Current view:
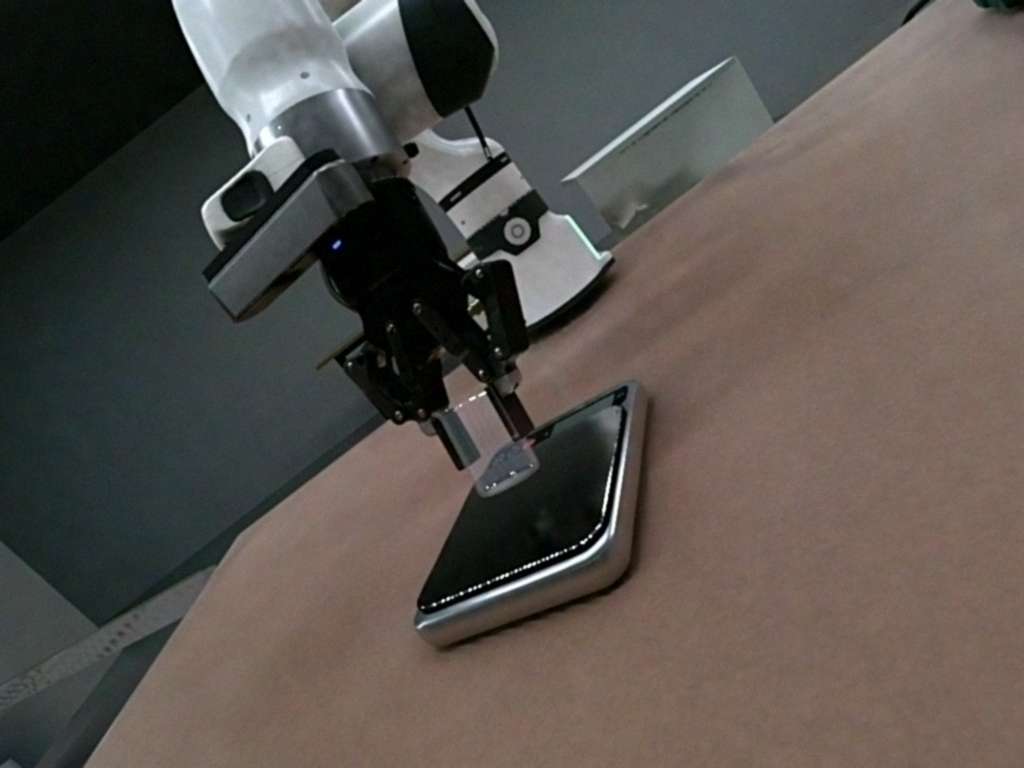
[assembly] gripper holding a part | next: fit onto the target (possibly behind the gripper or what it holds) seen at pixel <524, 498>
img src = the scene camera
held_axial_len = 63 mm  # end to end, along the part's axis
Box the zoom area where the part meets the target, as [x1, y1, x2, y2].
[350, 340, 680, 670]
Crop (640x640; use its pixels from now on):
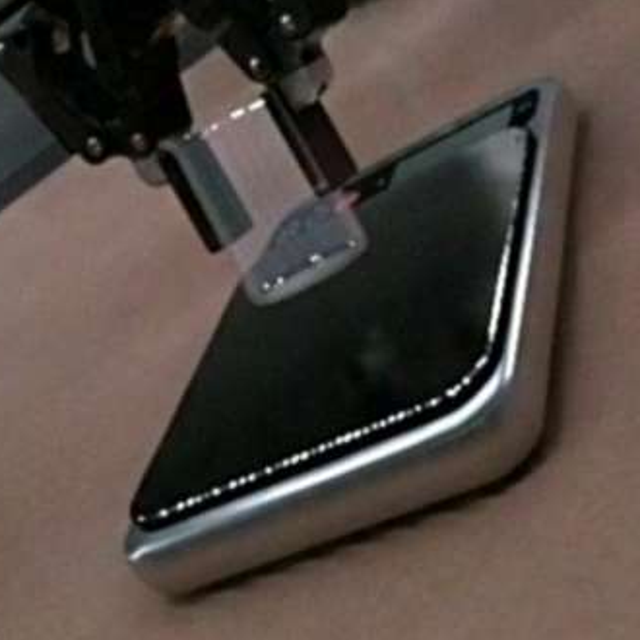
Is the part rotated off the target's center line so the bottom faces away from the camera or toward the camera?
Toward
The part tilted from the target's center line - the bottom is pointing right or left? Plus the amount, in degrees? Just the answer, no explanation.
Left, 12°
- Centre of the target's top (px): (339, 307)
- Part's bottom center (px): (312, 277)
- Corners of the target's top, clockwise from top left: (246, 259), (535, 110), (487, 384), (110, 537)
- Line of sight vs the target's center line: 67°
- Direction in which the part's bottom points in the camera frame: [0.46, 0.89, -0.02]
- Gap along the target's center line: 14.0 mm
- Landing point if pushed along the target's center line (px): (337, 307)
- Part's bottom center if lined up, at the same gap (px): (314, 277)
